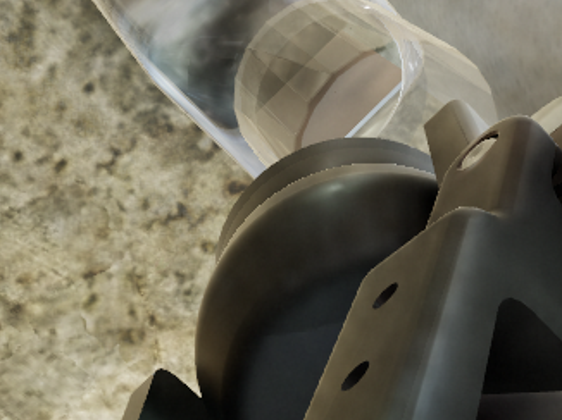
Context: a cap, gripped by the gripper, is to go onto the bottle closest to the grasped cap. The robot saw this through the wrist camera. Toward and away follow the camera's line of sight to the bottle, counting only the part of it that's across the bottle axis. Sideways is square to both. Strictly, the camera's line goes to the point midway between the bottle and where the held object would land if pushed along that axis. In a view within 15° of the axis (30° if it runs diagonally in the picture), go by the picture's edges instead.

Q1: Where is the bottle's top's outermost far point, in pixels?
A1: (463, 214)
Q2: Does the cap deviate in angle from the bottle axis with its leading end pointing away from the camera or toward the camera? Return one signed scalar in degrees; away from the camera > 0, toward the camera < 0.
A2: 15
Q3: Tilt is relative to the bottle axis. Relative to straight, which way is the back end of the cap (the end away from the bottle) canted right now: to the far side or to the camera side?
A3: Camera side
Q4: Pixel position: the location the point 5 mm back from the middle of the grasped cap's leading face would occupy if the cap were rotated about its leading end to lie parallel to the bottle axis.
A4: (365, 282)
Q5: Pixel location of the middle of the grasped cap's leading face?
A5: (354, 268)
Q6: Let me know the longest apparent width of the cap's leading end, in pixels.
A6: 277
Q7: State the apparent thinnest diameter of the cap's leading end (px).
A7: 251
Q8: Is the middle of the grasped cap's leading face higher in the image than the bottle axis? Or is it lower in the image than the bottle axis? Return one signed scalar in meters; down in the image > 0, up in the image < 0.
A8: 0.022
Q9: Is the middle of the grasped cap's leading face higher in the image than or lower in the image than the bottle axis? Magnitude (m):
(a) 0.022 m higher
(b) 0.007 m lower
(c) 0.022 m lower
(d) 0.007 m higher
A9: c
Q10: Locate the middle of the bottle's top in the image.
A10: (403, 151)
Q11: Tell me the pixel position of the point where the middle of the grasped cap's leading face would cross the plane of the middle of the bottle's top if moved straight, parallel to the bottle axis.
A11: (308, 215)
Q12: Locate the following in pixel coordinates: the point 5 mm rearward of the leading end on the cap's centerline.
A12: (357, 280)
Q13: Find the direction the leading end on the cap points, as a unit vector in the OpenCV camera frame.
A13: [-0.11, -0.30, 0.95]
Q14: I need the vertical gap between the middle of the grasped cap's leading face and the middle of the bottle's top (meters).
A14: 0.022
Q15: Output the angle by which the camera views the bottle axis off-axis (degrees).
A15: 34
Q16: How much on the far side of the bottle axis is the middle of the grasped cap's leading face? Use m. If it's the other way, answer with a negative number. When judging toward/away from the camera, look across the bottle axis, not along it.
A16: -0.005
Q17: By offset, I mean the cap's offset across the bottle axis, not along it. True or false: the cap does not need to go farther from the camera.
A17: False
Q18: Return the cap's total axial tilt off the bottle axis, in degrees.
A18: 17
